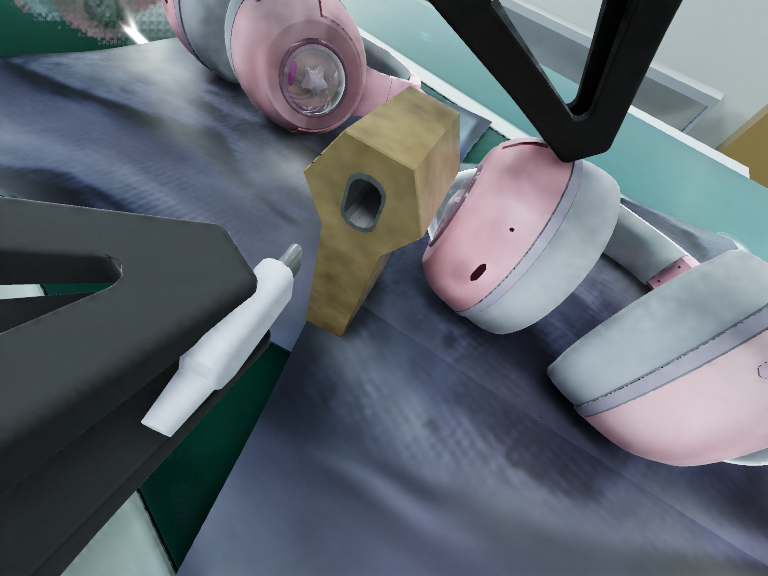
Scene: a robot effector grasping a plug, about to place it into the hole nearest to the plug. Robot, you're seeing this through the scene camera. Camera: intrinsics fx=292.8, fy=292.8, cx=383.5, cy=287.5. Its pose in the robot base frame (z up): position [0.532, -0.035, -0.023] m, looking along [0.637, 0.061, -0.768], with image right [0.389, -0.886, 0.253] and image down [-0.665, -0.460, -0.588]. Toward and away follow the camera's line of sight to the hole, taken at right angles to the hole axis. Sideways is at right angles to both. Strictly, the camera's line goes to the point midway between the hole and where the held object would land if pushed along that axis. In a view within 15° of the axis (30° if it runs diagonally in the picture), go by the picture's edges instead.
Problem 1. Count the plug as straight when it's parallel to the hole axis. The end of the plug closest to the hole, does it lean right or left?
It leans left.
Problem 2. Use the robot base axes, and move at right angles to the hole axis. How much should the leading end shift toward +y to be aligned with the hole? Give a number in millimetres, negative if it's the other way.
-1.8
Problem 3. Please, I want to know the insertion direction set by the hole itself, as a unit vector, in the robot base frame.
[1.00, 0.00, 0.00]
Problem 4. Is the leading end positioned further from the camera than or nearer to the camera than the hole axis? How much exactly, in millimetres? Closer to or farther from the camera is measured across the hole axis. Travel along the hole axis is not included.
Nearer, 1.7 mm
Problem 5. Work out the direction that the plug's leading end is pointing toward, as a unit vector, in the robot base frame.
[1.00, 0.08, -0.02]
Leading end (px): (295, 258)
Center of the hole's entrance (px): (362, 205)
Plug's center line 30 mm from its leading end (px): (183, 396)
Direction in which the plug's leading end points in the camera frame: [0.31, -0.69, 0.66]
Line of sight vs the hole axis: 40.2°
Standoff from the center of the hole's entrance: 28.3 mm
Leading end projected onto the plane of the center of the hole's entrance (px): (358, 193)
